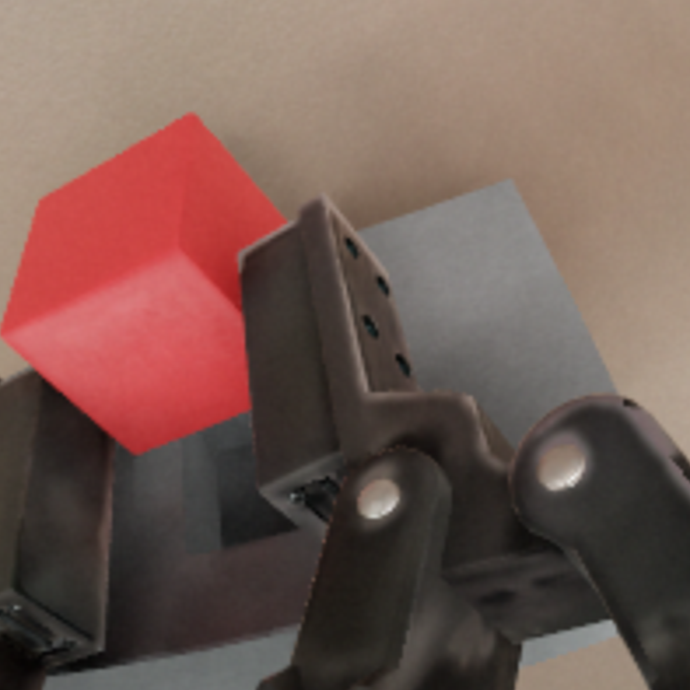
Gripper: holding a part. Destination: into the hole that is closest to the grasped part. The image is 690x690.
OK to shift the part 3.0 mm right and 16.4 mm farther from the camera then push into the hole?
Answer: Not yet. That move goes the wrong way. Tilt the part's back end 15 degrees right and 6 degrees closer to the camera, pivoting on its leading end. Turn it 6 degrees counterclockwise, as seen from its back end. Move the part 3.0 mm right and 16.4 mm closer to the camera. Then push it straight in.

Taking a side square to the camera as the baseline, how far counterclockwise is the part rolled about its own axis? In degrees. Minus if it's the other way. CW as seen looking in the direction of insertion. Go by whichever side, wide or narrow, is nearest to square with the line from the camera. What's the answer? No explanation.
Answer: -32

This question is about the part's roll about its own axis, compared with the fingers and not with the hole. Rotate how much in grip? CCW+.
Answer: +6°

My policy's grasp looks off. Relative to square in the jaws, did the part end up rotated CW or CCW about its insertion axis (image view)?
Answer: CW

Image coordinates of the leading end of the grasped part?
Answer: (224, 348)

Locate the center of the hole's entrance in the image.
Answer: (287, 438)

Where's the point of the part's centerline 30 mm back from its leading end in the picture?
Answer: (116, 238)

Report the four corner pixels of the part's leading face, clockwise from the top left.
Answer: (153, 317), (307, 241), (313, 387), (134, 459)

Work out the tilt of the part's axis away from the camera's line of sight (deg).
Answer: 55 degrees

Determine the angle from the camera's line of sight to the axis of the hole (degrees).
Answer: 40 degrees

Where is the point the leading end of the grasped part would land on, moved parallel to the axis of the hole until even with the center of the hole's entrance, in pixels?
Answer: (241, 384)
